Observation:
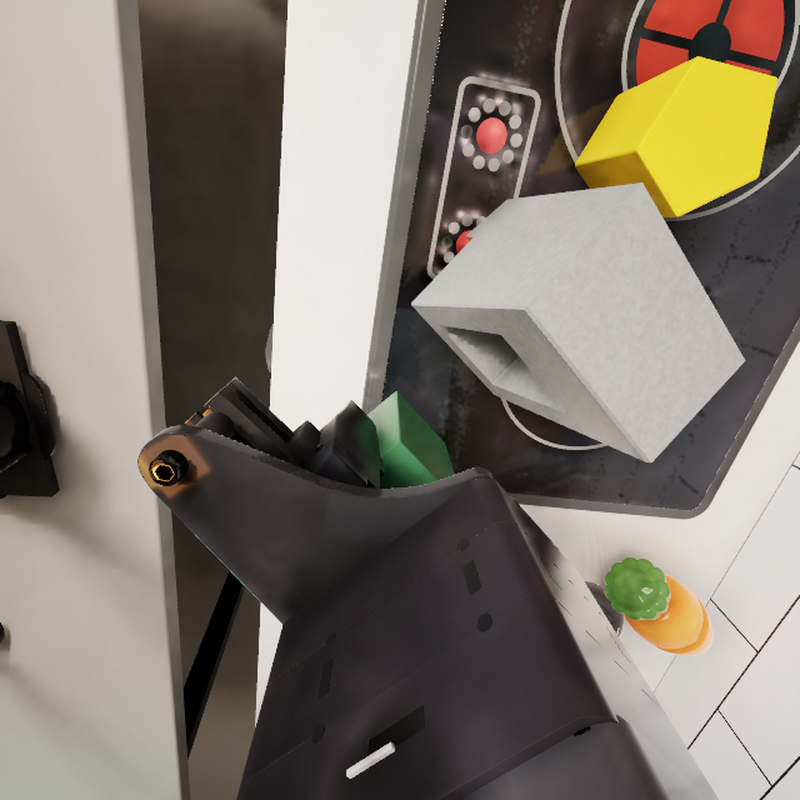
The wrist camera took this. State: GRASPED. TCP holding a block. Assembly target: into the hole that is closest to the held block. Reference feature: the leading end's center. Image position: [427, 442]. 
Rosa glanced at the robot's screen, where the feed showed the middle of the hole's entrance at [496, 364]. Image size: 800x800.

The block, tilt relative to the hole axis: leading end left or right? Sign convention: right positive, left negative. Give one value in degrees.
9

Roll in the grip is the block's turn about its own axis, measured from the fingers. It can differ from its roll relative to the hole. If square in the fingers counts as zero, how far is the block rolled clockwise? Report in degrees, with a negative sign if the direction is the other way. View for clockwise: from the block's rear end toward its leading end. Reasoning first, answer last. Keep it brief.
Across its leading end, its midline runs from [398, 411] to [454, 471]
Square in the fingers, that would run from [398, 411] to [454, 471]
So it's rolled about 0°
Final answer: 0

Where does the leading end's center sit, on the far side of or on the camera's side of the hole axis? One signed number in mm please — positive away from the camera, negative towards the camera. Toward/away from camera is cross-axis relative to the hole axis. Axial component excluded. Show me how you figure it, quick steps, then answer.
Leading end at [427, 442], hole at [496, 364]
Gap along the axis ≈ 31.5 mm
Pushed straight in, it lands at [500, 364]
Its miss has a component of 2.7 px towards the camera
Scale that way ≈ 0.81 px/mm
Offset = 2.7 / 0.81 = 3.3 mm
Final answer: -3.3

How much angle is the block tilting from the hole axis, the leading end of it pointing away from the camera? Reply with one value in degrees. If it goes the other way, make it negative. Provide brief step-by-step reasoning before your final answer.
If it were straight, the block would be seen about 90° from end-on
It's seen about 102° from end-on
Its rear end leans 102 - 90 = 12° away from the camera, so its leading end points towards the camera
Final answer: -12

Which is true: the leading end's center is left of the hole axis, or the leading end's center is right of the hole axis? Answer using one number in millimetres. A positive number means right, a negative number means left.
0.8

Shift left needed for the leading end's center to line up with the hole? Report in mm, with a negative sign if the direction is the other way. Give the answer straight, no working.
0.8

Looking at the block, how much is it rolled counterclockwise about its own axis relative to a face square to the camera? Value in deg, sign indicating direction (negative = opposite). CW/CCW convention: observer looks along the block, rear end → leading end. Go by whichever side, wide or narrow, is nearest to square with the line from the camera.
-24

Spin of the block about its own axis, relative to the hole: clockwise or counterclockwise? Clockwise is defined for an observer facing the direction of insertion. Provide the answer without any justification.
counterclockwise
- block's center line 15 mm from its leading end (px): [388, 472]
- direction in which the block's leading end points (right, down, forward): [0.76, -0.62, -0.20]
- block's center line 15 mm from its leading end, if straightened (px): [392, 479]
